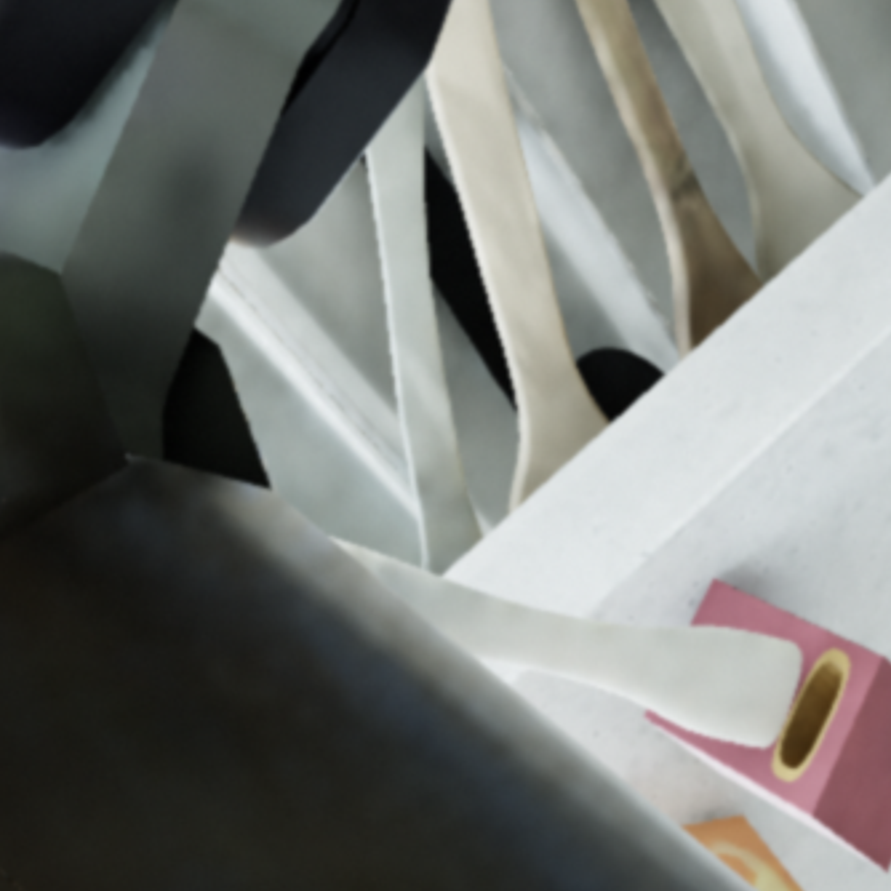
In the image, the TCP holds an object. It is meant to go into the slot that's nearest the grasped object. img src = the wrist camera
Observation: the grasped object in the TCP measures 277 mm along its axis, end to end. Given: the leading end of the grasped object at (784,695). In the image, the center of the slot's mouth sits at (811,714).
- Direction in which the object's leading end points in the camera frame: [0.65, 0.39, 0.65]
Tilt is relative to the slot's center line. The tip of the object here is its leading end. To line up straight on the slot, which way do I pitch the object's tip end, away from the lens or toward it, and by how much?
Toward the lens, 6°
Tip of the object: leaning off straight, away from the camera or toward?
Away
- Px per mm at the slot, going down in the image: 4.7
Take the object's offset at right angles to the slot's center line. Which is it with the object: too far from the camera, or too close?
Too far from the camera, 3.0 mm.
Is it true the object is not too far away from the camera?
No
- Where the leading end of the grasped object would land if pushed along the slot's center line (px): (799,708)
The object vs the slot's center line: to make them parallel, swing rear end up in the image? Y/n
Yes
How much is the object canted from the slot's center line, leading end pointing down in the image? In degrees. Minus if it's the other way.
-14
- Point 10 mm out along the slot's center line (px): (790,696)
